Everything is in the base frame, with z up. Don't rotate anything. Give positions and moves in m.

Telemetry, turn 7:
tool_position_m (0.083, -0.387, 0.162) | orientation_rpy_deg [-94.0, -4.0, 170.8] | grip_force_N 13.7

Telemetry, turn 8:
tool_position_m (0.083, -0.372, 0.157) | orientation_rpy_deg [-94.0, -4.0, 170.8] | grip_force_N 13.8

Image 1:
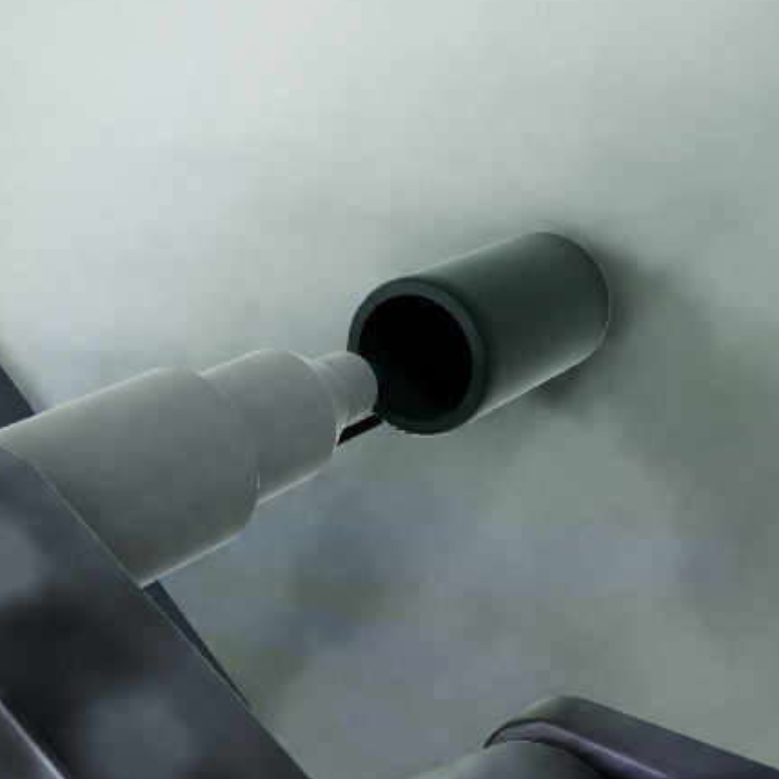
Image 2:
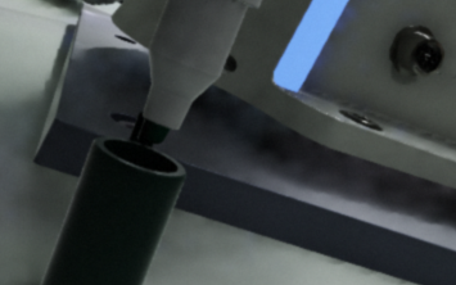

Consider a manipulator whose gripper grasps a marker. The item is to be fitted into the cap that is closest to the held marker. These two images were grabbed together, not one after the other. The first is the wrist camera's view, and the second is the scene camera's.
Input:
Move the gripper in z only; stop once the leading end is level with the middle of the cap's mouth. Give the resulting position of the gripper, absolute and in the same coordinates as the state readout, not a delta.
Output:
(0.083, -0.372, 0.155)

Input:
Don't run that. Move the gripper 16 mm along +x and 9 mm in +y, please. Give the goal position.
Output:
(0.099, -0.363, 0.157)

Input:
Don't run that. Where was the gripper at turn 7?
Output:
(0.083, -0.387, 0.162)
